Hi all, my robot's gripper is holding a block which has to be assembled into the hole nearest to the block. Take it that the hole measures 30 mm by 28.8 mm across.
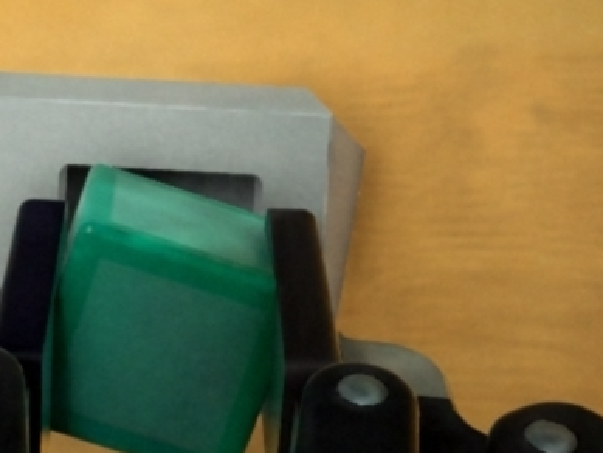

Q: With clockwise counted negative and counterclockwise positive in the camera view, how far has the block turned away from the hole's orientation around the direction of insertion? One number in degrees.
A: -15°
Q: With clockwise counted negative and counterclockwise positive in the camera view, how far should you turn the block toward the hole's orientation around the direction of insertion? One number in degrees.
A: +15°
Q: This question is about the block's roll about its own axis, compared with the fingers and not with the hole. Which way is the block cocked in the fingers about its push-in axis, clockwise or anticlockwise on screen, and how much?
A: clockwise, 15°
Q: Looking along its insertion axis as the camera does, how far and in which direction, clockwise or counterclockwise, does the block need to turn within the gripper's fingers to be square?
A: It needs to turn 15° counterclockwise in the fingers.
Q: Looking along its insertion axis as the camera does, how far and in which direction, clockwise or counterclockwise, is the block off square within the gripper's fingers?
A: It's 15° clockwise off square in the fingers.
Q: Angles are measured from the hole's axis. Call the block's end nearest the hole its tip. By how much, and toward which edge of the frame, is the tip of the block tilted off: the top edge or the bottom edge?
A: 6° toward the top edge
